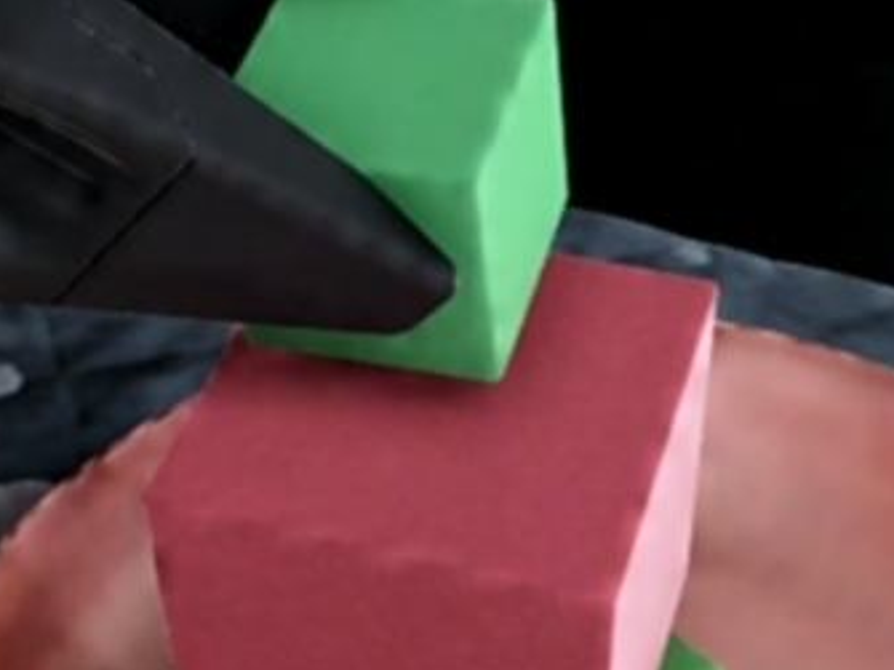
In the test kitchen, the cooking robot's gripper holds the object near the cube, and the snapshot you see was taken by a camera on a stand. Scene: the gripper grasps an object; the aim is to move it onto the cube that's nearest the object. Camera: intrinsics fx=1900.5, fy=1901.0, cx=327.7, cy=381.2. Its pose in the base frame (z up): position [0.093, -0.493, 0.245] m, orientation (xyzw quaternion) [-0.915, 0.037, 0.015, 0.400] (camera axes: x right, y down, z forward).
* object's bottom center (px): [410, 269]
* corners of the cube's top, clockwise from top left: [305, 205], [720, 278], [616, 603], [136, 494]
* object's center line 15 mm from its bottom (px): [394, 169]
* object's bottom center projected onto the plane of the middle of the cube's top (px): [411, 304]
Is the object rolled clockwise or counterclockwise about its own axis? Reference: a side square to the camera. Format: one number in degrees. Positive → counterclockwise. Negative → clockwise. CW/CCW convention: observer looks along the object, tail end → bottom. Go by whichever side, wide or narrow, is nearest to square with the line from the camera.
-24
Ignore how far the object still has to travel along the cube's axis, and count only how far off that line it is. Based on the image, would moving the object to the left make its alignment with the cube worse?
Yes
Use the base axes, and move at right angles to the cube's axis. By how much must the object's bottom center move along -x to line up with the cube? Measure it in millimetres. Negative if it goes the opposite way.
-2
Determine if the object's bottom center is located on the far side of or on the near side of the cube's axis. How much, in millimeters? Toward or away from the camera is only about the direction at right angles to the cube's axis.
13 mm to the far side
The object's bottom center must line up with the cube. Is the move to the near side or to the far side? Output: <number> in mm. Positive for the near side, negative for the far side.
13
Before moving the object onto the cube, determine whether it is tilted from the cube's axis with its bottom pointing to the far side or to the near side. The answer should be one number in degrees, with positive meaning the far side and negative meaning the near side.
6
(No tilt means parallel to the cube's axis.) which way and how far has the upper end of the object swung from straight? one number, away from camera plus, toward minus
-6°
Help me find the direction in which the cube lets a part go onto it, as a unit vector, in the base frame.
[0.00, 0.00, -1.00]
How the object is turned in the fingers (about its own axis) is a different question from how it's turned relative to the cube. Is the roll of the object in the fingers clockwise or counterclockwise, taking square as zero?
clockwise
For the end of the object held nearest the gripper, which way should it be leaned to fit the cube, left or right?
right
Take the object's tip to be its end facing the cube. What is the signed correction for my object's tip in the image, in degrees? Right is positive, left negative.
-5°
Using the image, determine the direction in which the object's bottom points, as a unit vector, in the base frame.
[0.09, 0.10, -0.99]
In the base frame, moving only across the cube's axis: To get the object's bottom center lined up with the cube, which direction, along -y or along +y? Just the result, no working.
-y
